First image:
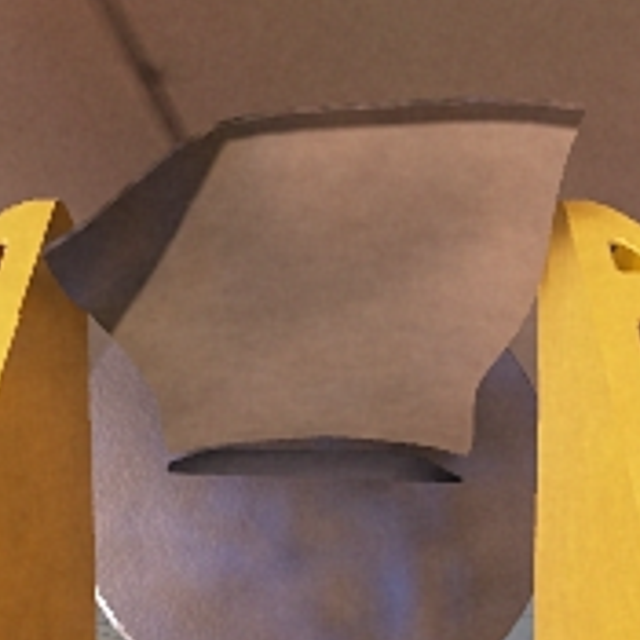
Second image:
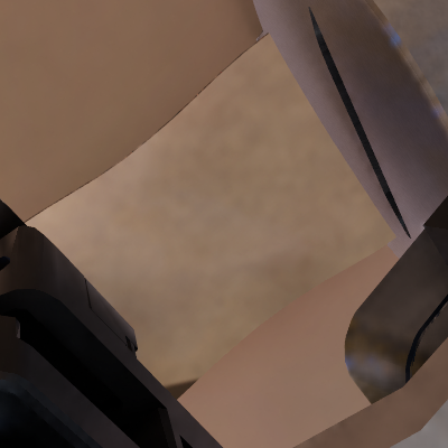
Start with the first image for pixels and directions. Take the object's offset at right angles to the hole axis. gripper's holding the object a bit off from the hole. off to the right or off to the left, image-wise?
to the left

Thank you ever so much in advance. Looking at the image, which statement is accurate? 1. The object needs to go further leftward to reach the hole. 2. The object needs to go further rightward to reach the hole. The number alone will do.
2

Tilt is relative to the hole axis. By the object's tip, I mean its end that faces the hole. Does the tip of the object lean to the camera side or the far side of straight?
It leans to the far side, by 2°.

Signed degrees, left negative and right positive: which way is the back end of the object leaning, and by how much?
-5°

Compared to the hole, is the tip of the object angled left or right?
Right.

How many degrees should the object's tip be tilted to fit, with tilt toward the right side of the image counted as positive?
-5°

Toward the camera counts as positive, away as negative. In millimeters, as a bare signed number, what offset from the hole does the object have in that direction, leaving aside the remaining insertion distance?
-2.2
